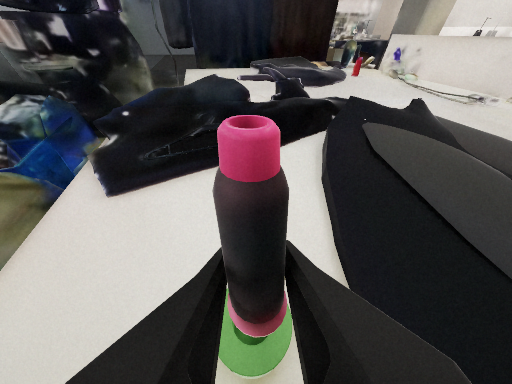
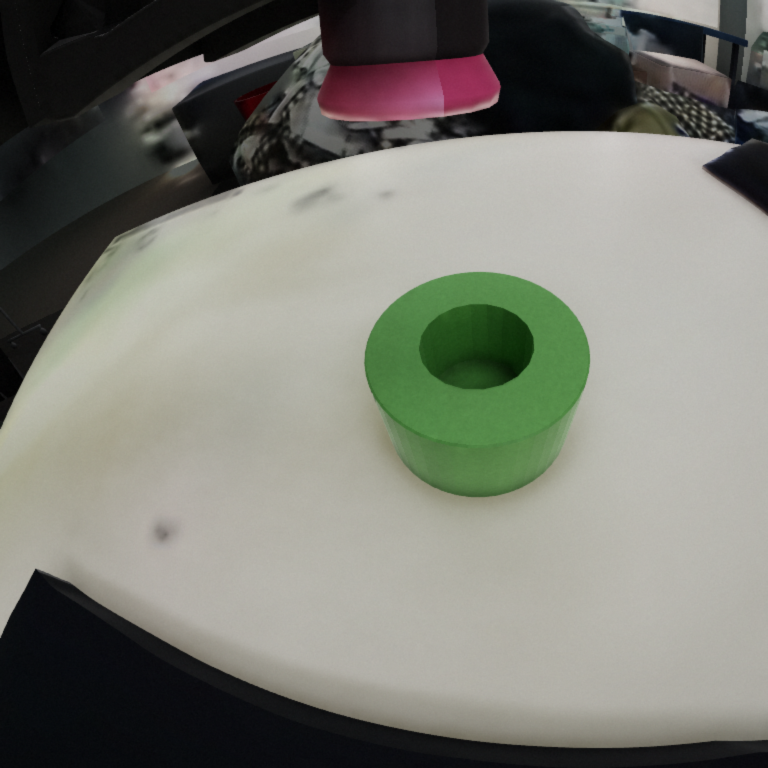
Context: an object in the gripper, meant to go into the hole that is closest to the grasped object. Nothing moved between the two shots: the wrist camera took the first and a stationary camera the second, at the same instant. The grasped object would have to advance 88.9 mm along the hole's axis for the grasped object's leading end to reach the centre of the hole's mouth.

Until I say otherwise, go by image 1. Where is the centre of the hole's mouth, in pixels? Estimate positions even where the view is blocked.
(251, 319)
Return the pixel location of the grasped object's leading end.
(257, 301)
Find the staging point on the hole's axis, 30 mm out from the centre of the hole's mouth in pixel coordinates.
(251, 310)
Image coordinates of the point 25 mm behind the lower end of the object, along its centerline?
(256, 283)
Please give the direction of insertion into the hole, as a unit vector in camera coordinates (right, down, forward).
[-0.02, 0.74, 0.67]
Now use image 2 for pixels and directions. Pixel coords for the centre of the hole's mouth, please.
(476, 342)
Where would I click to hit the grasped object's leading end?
(409, 98)
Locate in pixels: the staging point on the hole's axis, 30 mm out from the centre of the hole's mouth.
(473, 279)
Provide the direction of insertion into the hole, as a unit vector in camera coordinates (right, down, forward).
[0.20, 0.58, 0.79]
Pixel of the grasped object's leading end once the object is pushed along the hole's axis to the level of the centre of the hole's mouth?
(449, 348)
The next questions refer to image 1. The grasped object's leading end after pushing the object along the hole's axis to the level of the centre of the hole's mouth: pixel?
(255, 330)
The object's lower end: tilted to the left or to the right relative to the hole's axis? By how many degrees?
2° right
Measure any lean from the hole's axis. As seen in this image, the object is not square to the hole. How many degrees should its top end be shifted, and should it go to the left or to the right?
2 degrees, to the right
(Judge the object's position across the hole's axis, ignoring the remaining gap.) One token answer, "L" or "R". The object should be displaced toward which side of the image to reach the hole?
L
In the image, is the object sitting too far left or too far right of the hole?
Right
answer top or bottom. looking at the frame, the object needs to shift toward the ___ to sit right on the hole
top
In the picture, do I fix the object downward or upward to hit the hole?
Fix it upward in the picture.
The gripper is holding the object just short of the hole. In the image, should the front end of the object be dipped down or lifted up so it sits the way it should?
up
